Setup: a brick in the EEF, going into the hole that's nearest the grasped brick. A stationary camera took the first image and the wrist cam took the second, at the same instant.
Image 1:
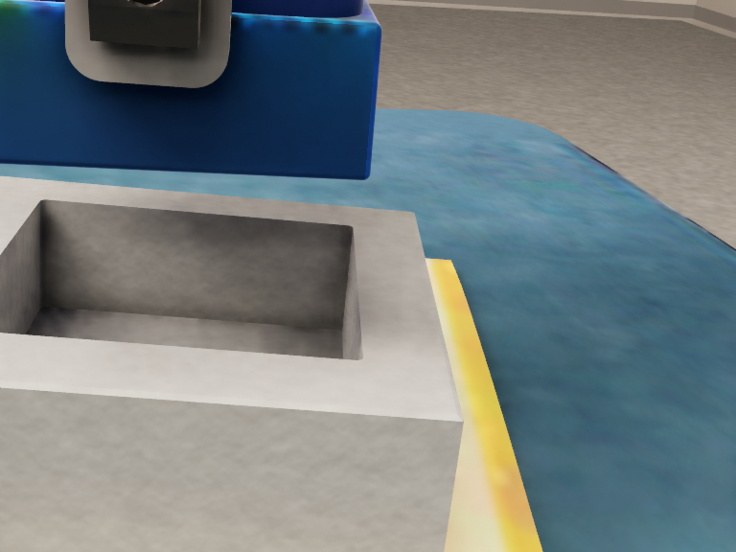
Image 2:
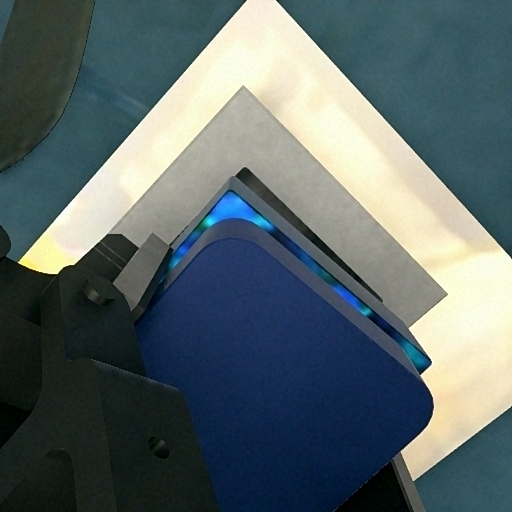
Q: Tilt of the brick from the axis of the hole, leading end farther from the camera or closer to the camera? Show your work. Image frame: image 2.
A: Leading end at x=245, y=333
30 mm back along its center line: x=245, y=391
If it were straight, that would be at x=244, y=395
The difference has a component of 3.4 px closer to the camera
At about 3.86 px/mm, that's 3.4 / 3.86 = 0.9 mm
Its back end leans asin(0.9 / 30) = 2° that way, so its leading end points farther from the camera
Answer: farther
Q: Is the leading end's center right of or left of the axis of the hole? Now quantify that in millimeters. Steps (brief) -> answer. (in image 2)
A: Leading end at x=245, y=333, hole at x=247, y=303
Gap along the axis ≈ 29.2 mm
Pushed straight in, it lands at x=246, y=293
Its miss has a component of 1.3 px left
Scale that way ≈ 2.96 px/mm
Offset = 1.3 / 2.96 = 0.4 mm
Answer: 0.4 mm left
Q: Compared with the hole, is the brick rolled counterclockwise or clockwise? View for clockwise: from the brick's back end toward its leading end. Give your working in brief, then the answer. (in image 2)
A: Across its leading end, its midline runs from x=156, y=263 to x=327, y=397
Matched to the hole, that would run from x=160, y=258 to x=323, y=401
So it's rolled about 3° counterclockwise
Answer: counterclockwise
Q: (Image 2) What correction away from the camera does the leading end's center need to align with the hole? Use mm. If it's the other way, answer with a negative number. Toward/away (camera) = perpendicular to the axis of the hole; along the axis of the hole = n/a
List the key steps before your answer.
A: Image 2: leading end at x=245, y=333, hole at x=247, y=303
Image 1: leading end at x=172, y=117, hole at x=180, y=269
Let g be the gap along the axis, d the offset away from image 2's camera, and s the offset to the right in image 2
s ≈ -0.4 mm
In image 2 it looks 8.4 mm out along the axis: 0.4 g + 0.92 d = 8.4
In image 1 it looks 26.2 mm out along the axis: 0.93 g + 0.22 d + 0.3 s = 26.2
Solving: g = 29.1 mm, d = -3.5 mm
Answer: 3.5
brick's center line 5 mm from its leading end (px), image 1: x=172, y=89
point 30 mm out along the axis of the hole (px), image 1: x=188, y=110
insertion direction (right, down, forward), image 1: [-0.10, 0.93, 0.37]
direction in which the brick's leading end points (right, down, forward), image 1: [-0.08, 0.92, 0.38]
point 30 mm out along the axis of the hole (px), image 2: x=246, y=346
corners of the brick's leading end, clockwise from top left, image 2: x=232, y=173, x=404, y=322, x=256, y=466, x=86, y=344
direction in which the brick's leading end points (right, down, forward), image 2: [-0.02, -0.29, 0.96]
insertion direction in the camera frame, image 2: [-0.01, -0.31, 0.95]
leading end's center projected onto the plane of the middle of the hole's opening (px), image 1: x=166, y=273
